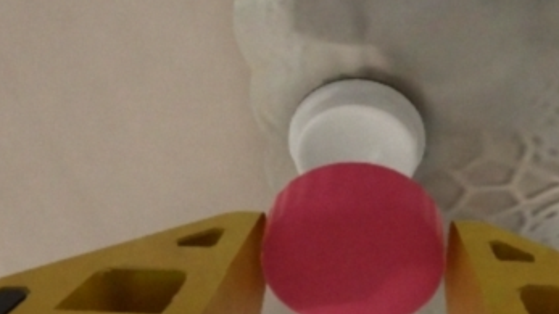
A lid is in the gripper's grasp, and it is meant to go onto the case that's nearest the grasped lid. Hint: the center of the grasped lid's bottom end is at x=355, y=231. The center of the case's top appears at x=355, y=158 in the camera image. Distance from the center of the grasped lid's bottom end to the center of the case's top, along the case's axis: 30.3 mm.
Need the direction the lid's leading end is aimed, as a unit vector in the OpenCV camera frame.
[0.02, -0.47, 0.88]

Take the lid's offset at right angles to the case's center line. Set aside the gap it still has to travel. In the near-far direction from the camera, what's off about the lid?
It's too near the camera.

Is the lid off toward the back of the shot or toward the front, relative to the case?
Toward the front

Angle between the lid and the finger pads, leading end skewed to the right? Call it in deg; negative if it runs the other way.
0
